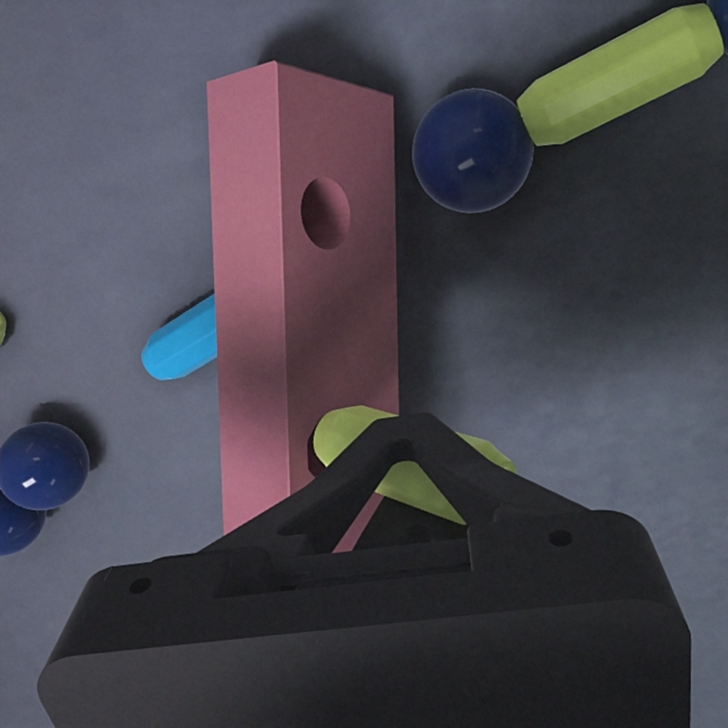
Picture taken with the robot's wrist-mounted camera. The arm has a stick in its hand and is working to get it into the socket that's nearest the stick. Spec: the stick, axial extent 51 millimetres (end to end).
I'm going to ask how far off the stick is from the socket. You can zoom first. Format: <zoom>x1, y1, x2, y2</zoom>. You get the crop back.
<zoom>230, 330, 420, 520</zoom>
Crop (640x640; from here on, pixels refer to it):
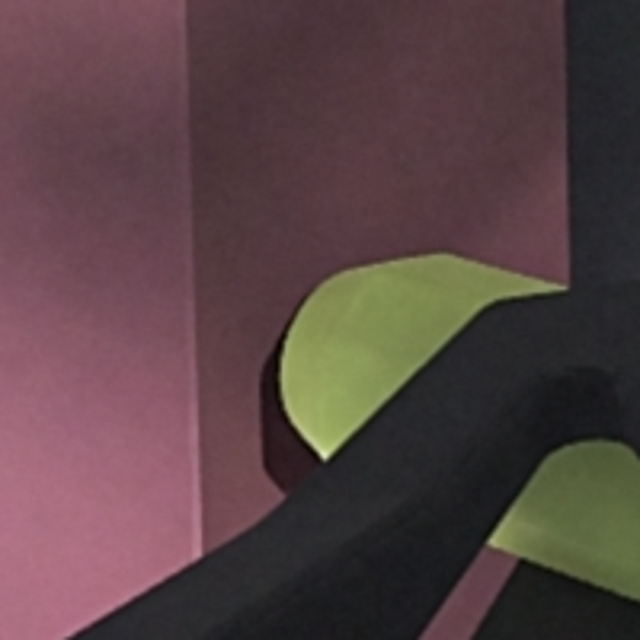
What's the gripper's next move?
Swing the stick's rear end 8° up in the image, pivoting on its leading end. Shift the stick 3.6 mm down in the image and 7.0 mm away from the camera. Then guide it straight in.
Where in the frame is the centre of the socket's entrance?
(344, 401)
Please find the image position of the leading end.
(341, 354)
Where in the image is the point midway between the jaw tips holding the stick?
(606, 425)
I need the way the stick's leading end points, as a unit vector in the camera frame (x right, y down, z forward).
[-0.75, -0.18, 0.64]
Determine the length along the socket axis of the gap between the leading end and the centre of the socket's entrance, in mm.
5.4 mm
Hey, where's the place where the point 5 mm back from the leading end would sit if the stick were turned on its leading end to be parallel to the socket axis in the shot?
(389, 361)
